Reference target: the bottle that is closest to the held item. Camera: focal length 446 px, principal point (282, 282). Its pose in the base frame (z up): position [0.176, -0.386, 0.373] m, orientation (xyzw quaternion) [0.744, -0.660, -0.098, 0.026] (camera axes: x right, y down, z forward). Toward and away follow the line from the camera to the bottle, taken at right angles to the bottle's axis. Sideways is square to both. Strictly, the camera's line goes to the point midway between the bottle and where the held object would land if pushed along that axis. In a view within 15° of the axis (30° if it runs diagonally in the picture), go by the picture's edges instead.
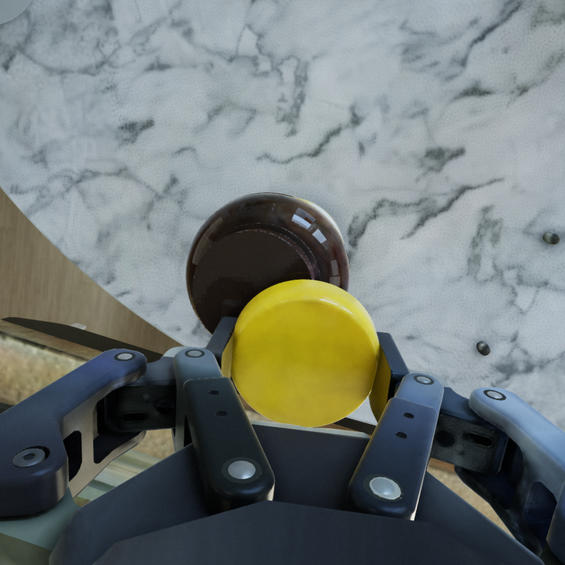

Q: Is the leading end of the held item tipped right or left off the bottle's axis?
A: left
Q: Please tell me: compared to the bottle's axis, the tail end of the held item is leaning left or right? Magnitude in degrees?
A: right, 7°
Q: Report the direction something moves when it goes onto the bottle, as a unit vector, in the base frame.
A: [0.00, 0.00, -1.00]
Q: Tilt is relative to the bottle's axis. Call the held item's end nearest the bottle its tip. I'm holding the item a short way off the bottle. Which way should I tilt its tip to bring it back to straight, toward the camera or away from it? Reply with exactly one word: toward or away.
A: away
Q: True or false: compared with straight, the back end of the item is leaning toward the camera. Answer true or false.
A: false
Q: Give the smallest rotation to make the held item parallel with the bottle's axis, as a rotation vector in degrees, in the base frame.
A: [-4, 9, 0]
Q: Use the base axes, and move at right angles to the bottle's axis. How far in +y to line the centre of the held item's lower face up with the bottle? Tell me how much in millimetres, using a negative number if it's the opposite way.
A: 23.4
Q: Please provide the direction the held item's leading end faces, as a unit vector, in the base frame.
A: [0.16, 0.07, -0.98]
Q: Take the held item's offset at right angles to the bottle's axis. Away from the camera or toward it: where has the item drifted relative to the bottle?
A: Away from it
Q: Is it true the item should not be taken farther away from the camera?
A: Yes
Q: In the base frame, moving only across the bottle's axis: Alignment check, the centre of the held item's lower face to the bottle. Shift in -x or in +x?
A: +x
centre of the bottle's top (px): (251, 292)
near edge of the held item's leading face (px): (337, 286)
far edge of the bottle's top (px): (226, 345)
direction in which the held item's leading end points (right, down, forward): [0.06, -0.33, 0.94]
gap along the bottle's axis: 5.1 mm
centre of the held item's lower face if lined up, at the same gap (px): (249, 295)
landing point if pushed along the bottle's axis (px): (304, 343)
